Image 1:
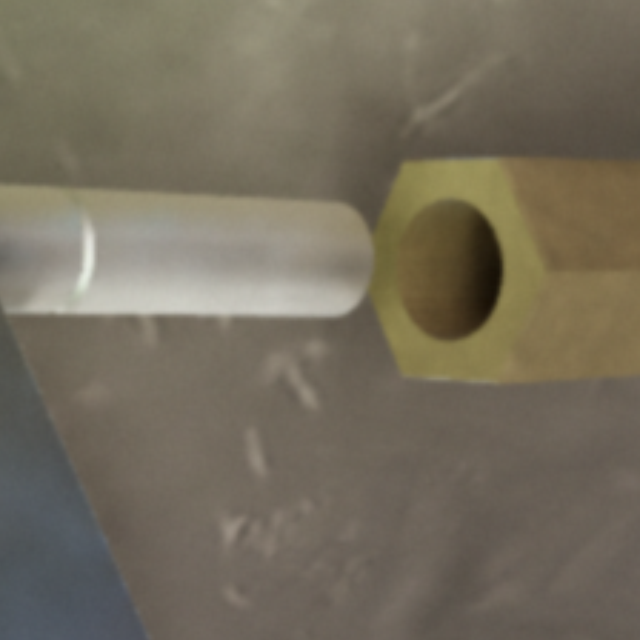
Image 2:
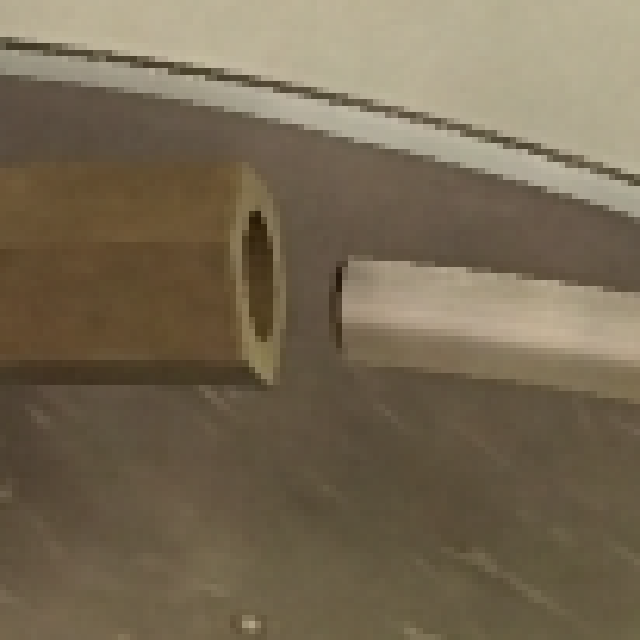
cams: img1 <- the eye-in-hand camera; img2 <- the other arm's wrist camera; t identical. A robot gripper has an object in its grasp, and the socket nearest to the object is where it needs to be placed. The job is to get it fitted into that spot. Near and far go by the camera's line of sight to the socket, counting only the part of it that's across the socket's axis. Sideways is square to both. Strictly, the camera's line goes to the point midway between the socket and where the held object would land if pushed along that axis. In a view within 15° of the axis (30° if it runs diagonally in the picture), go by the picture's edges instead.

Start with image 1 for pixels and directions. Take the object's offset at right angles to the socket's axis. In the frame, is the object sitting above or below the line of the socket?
Above
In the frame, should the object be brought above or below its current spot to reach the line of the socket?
Below
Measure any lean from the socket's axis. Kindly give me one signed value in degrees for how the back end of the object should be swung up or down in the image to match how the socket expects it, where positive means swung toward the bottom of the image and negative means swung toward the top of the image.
+2°
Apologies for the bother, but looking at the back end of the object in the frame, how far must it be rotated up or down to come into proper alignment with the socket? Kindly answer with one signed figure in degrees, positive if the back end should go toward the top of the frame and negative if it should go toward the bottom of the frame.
-2°
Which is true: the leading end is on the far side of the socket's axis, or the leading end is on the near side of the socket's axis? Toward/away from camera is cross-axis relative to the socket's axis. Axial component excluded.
Far side
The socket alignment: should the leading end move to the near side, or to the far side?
Near side
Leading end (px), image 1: (341, 259)
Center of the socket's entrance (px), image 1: (448, 269)
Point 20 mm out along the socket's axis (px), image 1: (233, 272)
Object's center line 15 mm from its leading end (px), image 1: (176, 254)
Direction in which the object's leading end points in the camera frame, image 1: [0.79, 0.00, 0.61]
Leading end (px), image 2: (339, 309)
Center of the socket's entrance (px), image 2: (260, 276)
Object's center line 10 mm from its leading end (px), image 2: (483, 324)
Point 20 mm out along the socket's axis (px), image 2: (562, 298)
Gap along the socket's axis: 4 mm
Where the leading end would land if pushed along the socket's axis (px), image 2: (279, 306)
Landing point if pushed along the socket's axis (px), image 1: (383, 259)
